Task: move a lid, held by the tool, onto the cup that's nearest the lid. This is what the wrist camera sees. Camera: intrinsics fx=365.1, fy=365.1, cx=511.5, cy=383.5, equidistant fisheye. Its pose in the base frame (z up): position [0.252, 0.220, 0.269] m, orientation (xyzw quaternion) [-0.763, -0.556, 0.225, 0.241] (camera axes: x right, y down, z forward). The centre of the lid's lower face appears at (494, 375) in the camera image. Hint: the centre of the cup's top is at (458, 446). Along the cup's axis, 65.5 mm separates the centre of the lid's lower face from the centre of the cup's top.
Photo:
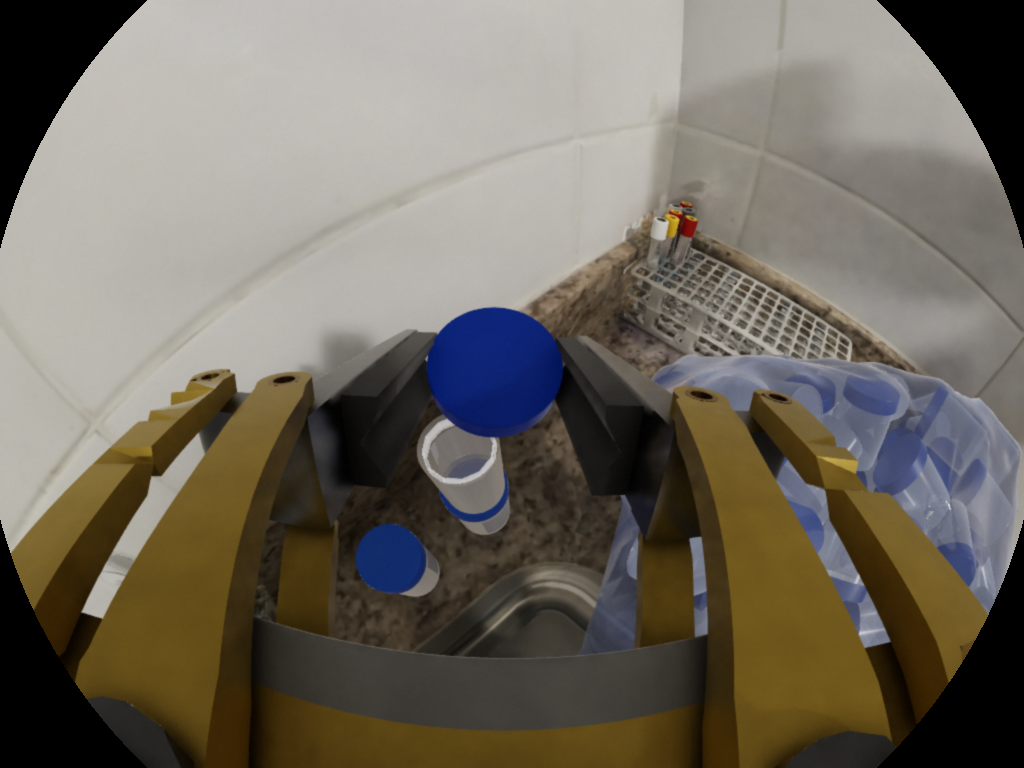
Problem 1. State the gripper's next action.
Tilt the lid's tail end 4° to the left and 15° further from the camera, pivoting on its lower end. Shift the lid 23.2 mm to the left and 15.5 mm further from the camera. Then guide it straight on.

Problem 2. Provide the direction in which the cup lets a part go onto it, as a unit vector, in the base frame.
[0.00, 0.00, -1.00]

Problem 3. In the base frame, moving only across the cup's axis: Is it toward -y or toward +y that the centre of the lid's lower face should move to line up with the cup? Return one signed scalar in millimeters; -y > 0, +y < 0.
23.5

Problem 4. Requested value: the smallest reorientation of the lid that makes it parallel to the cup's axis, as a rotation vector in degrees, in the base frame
[4, -15, 0]
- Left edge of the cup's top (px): (422, 457)
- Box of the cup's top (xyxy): [422, 415, 495, 481]
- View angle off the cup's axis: 31°
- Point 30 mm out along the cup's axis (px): (445, 415)
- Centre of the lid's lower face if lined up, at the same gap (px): (424, 363)
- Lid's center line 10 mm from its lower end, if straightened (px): (491, 356)
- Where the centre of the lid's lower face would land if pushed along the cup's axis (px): (509, 458)
